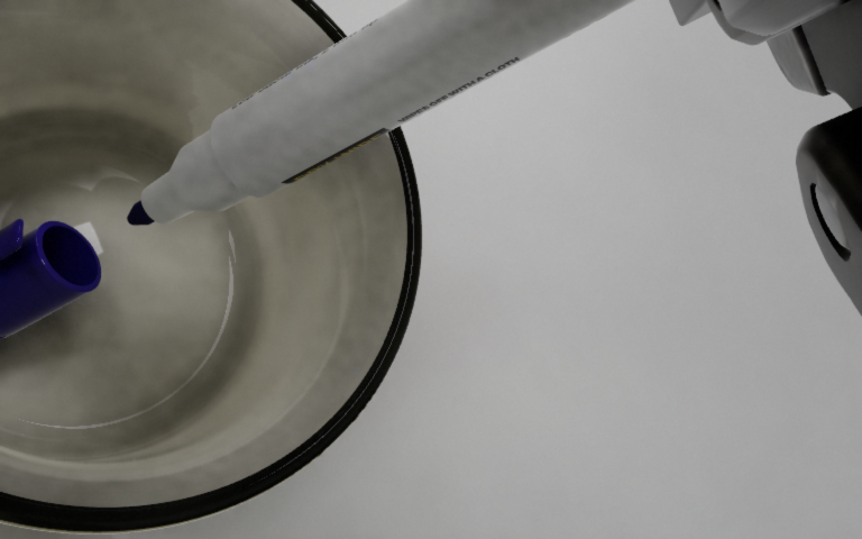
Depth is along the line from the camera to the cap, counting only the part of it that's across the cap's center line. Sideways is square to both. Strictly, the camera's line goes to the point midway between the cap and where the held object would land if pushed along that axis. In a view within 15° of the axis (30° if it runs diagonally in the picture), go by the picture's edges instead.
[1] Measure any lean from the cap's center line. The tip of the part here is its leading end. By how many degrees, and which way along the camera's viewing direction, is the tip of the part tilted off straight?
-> 12° away from the camera
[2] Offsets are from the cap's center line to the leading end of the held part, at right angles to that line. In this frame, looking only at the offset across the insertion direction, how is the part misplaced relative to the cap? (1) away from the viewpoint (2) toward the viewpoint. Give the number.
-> 2
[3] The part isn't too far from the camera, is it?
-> No, it isn't.
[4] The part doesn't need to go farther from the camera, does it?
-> Yes, it does.
